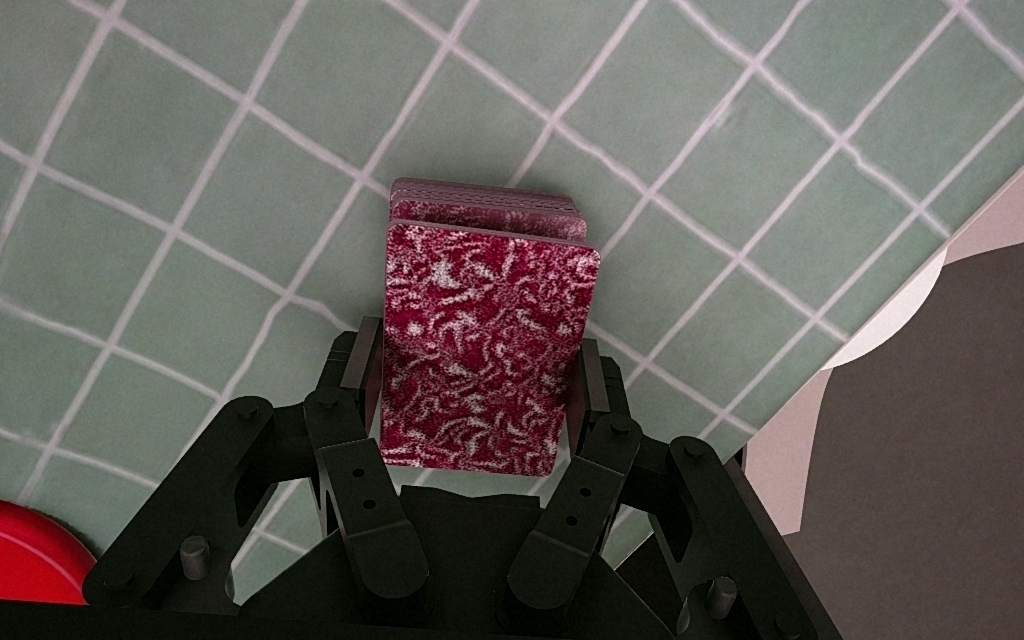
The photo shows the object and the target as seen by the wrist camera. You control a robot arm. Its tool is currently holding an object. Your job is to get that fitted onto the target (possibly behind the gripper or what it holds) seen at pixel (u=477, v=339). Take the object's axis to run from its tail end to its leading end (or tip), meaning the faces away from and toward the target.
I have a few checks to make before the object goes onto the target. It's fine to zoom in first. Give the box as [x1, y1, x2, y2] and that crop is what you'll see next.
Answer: [280, 130, 710, 560]
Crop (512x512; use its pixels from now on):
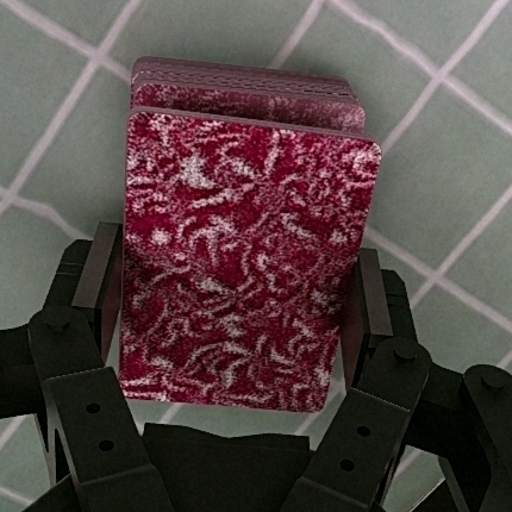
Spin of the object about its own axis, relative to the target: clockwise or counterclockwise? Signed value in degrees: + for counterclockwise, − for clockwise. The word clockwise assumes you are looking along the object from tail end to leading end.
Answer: 0
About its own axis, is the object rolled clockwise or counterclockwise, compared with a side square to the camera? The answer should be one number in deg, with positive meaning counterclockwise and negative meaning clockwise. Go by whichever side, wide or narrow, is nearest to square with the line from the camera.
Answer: -2
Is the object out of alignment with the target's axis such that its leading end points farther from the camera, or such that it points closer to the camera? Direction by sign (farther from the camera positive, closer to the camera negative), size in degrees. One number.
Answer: -7
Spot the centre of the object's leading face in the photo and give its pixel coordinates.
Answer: [236, 272]
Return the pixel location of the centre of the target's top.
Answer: [235, 248]
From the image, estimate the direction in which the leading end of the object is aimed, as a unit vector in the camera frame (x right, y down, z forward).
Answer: [0.00, -0.54, 0.84]
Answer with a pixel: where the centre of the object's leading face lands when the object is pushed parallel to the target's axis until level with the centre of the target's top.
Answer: [235, 248]
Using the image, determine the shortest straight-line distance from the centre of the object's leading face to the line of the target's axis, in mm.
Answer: 0.2
